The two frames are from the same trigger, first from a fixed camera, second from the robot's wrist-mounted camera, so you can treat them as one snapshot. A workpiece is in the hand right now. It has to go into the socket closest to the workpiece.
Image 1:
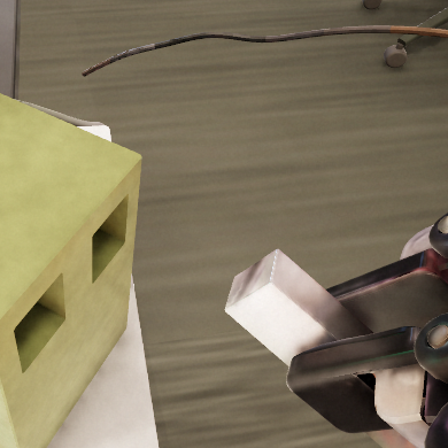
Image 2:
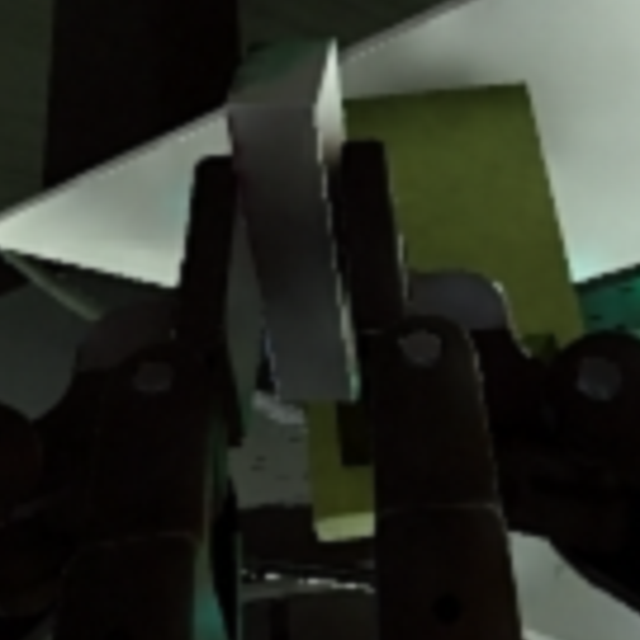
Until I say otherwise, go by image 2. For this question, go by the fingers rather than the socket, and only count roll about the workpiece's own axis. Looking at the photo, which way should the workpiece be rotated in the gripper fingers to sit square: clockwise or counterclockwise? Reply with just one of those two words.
counterclockwise
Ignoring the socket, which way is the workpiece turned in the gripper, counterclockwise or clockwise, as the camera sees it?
It's turned clockwise in the gripper.
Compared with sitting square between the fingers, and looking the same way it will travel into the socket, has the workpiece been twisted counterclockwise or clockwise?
clockwise
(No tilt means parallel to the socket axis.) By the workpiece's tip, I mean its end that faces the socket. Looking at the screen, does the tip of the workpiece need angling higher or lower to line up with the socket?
Higher
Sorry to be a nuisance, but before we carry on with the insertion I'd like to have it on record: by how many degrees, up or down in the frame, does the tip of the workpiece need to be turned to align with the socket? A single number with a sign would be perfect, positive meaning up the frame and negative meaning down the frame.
+28°
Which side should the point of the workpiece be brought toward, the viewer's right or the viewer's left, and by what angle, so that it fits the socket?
The viewer's left, 5°
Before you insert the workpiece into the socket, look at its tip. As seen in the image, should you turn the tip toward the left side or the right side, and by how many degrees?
The left side, 5 degrees
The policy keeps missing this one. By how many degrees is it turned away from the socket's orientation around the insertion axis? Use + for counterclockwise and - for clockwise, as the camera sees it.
-12°
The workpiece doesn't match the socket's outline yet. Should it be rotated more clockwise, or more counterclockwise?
It should be rotated more counterclockwise.
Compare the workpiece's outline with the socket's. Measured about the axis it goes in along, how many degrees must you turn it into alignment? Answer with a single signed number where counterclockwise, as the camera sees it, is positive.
+12 degrees
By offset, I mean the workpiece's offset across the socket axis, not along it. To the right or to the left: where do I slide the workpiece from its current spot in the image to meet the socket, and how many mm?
To the right, 10.0 mm
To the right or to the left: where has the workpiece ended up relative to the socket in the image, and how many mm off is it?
To the left, 10.0 mm
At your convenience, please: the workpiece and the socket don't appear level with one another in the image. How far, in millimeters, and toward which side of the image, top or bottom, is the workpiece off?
Toward the top, 0.8 mm
